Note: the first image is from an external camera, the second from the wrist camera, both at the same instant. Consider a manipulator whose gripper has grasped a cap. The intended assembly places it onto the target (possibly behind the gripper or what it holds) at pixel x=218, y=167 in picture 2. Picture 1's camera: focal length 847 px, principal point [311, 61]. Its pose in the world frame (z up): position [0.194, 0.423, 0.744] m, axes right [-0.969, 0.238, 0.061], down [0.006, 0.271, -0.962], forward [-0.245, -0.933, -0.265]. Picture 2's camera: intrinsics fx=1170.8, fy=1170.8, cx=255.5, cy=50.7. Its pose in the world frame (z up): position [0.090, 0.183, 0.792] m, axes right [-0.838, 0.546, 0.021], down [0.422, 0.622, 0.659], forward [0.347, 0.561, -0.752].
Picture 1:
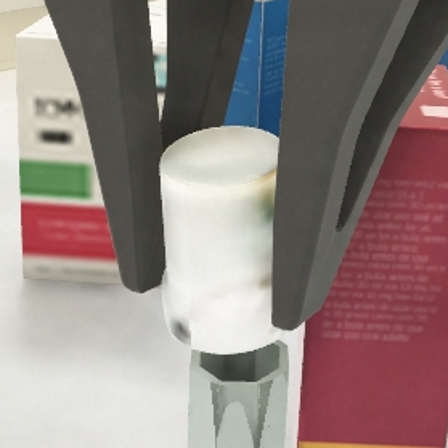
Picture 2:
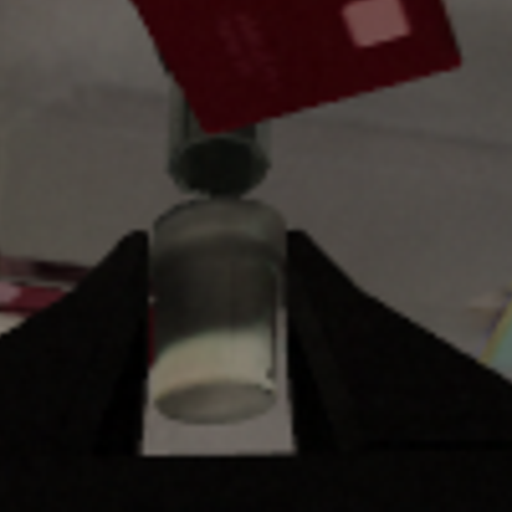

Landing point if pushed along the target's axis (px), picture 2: [218, 179]
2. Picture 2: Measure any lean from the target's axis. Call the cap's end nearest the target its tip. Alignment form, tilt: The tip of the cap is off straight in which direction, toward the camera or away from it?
The tip is off straight by 11.4° toward the camera.
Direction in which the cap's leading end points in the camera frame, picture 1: [0.02, 0.90, 0.44]
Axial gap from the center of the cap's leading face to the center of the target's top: 10.3 mm
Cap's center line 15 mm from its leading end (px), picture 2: [217, 312]
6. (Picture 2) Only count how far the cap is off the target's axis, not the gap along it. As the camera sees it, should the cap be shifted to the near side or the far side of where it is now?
the near side
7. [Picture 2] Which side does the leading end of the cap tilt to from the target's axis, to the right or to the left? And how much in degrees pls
0.6° right
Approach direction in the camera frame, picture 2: [-0.02, -0.66, 0.75]
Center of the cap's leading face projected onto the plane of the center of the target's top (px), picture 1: [233, 365]
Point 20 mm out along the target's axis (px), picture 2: [218, 263]
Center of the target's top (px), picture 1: [240, 356]
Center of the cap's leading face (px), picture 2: [218, 226]
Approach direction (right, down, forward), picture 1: [-0.06, 0.96, 0.26]
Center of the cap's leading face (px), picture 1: [235, 310]
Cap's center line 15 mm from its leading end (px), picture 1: [229, 234]
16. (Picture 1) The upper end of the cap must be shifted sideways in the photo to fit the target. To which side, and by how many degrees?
Right, 5.2°
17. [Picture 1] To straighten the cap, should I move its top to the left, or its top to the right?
Top to the right
